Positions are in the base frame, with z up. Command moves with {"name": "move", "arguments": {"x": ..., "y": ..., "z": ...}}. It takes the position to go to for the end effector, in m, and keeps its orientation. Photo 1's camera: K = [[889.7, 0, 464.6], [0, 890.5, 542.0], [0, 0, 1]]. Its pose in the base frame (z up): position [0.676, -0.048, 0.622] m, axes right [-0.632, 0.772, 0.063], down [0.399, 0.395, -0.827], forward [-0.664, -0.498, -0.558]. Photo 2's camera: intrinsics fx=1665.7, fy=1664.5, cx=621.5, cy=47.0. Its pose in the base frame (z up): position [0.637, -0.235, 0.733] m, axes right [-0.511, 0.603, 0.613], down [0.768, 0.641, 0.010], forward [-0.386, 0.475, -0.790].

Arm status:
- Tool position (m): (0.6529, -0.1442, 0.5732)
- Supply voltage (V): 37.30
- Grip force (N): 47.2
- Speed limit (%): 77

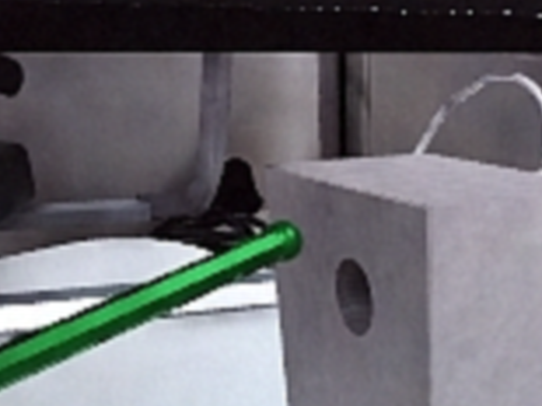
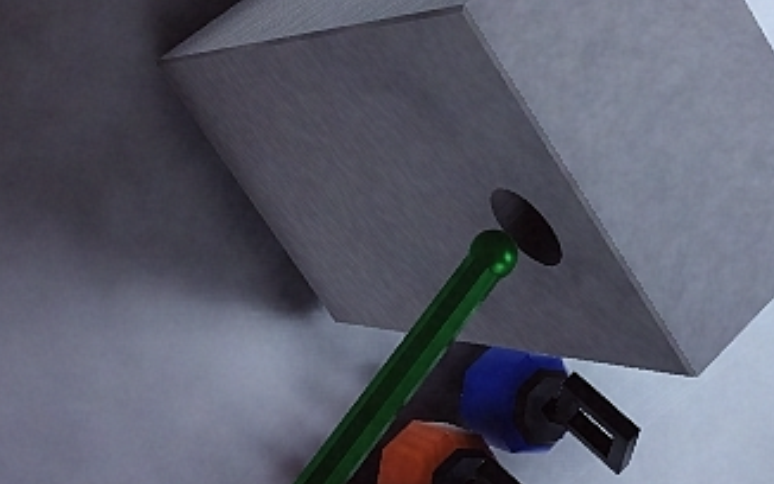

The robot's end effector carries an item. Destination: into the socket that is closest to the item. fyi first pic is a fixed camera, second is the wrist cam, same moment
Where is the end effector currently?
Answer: (0.6529, -0.1442, 0.5732)
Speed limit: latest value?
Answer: 77%
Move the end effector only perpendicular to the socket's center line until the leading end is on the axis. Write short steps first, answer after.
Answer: Now at (0.6529, -0.1442, 0.5732)
Move by (0.0014, 0.0047, -0.0083)
x: 0.6529 + 0.0014 = 0.6543
y: -0.1442 + 0.0047 = -0.1395
z: 0.5732 - 0.0083 = 0.5649
=> {"name": "move", "arguments": {"x": 0.6543, "y": -0.1395, "z": 0.5649}}
